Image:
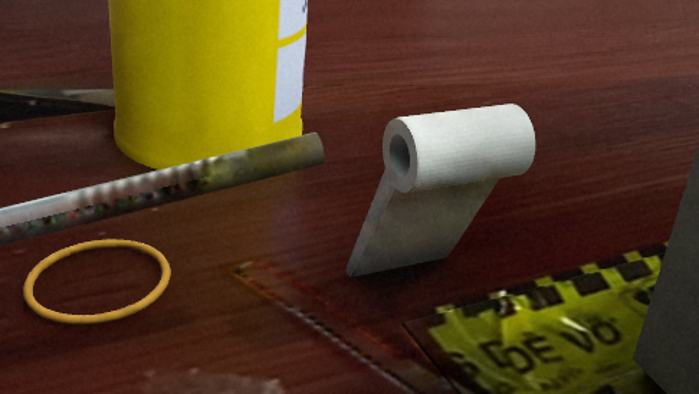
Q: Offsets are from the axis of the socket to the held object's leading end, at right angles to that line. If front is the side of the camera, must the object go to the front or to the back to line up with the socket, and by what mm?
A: To the front, 7.5 mm.
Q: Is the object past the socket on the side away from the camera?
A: Yes
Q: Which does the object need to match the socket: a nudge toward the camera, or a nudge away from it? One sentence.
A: It needs a nudge toward the camera.
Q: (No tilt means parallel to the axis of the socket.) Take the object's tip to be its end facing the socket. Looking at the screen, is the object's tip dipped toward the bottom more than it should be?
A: No
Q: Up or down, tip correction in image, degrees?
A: Down 6°
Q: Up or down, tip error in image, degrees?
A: Up 6°
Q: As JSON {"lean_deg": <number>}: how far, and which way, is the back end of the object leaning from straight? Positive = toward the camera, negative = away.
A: {"lean_deg": -7}
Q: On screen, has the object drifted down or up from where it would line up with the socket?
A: Up
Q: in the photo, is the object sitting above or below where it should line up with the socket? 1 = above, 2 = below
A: 1
